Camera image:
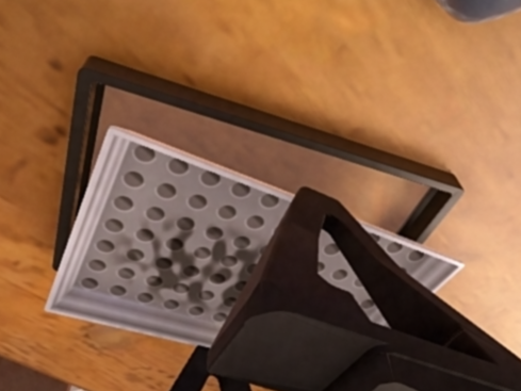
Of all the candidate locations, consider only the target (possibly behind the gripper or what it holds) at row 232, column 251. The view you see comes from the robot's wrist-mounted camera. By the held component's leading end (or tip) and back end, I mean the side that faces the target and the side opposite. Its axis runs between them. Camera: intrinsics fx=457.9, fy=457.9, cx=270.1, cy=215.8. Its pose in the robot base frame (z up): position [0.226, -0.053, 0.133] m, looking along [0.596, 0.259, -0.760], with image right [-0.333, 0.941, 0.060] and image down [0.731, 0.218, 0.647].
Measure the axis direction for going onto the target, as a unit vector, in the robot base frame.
[0.00, 0.00, -1.00]

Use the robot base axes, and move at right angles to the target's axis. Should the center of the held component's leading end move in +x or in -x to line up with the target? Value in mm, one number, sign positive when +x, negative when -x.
-5.9

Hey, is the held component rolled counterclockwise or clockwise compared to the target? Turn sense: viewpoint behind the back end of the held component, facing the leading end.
Clockwise

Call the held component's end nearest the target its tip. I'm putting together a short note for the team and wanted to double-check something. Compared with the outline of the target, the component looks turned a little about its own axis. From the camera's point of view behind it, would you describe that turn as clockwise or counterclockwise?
Clockwise

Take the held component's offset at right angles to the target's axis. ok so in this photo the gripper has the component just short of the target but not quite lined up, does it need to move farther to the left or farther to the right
farther to the left

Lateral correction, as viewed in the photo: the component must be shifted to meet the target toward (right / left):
Left

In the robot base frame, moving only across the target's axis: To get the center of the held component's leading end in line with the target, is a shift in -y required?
Yes

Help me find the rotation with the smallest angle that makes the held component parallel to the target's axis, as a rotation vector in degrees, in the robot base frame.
[1, 0, 0]

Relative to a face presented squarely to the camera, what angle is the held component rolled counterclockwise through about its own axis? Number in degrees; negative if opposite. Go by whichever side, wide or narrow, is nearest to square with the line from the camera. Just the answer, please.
-30

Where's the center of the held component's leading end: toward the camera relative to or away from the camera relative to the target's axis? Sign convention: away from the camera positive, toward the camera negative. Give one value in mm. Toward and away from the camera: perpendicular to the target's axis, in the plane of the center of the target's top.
6.5

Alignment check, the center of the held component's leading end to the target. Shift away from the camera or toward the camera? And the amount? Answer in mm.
Toward, 6.5 mm
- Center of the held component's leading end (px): (254, 266)
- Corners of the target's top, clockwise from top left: (76, 64), (468, 189), (353, 330), (50, 271)
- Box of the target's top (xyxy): [50, 64, 468, 330]
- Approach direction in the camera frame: [-0.06, -0.65, 0.76]
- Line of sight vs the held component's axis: 47°
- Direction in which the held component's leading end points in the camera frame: [-0.08, -0.65, 0.76]

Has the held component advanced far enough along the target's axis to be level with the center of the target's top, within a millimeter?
No
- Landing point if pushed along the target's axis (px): (253, 244)
